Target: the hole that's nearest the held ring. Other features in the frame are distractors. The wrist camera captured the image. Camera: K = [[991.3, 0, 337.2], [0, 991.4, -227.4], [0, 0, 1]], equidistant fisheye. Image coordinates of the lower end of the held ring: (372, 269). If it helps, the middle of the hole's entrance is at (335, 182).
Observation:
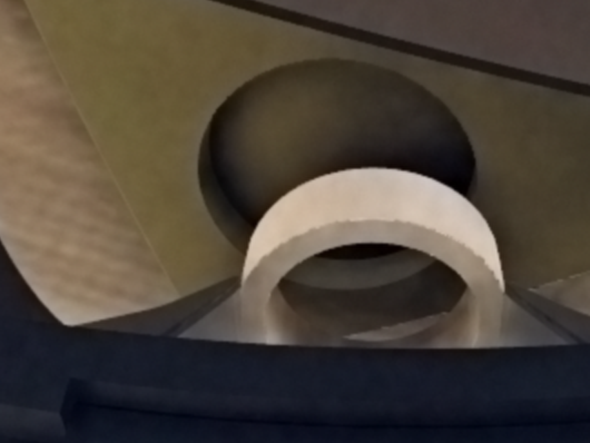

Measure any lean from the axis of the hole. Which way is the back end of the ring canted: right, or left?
It's canted right.

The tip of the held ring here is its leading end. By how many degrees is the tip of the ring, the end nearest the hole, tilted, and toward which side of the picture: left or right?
3° to the left

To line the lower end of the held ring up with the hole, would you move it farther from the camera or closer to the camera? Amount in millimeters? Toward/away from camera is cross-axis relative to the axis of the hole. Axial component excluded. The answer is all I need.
13 mm closer

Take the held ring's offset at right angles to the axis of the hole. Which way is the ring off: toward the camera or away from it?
Away from the camera, 13 mm.

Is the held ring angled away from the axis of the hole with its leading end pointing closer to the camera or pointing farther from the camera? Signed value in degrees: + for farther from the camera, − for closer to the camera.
+1

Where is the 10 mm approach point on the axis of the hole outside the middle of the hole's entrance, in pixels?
(329, 215)

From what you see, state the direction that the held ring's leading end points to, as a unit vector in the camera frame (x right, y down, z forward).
[0.04, -0.15, 0.99]

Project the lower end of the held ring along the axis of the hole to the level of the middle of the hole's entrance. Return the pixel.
(374, 251)

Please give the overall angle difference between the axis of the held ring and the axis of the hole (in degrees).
3
